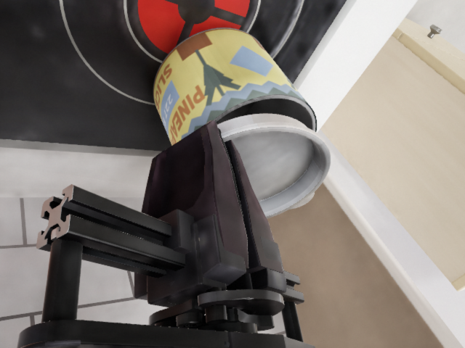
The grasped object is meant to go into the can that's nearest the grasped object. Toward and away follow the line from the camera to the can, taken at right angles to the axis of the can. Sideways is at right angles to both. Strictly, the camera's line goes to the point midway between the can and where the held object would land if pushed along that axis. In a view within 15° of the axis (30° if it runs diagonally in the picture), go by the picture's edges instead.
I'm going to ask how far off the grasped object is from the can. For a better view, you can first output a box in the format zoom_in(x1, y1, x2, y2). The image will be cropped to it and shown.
zoom_in(120, 40, 380, 300)
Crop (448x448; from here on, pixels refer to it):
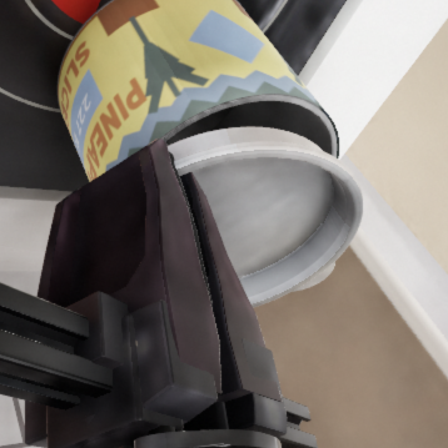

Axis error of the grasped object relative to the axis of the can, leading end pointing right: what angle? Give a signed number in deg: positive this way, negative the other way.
10

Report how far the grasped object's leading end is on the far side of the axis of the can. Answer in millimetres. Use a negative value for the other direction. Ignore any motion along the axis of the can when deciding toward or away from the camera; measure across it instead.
-7

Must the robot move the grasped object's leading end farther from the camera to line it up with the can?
Yes

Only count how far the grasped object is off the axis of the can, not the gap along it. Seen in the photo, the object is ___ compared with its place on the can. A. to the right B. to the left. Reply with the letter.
B

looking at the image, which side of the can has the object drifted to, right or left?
left

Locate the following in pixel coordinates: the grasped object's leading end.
(218, 215)

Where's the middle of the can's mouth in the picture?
(229, 195)

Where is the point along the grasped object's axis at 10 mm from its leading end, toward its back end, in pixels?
(228, 248)

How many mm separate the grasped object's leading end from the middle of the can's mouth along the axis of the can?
9 mm

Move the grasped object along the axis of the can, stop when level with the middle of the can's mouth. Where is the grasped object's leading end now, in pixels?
(204, 190)

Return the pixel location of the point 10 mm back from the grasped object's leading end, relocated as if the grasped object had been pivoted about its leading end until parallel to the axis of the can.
(235, 245)
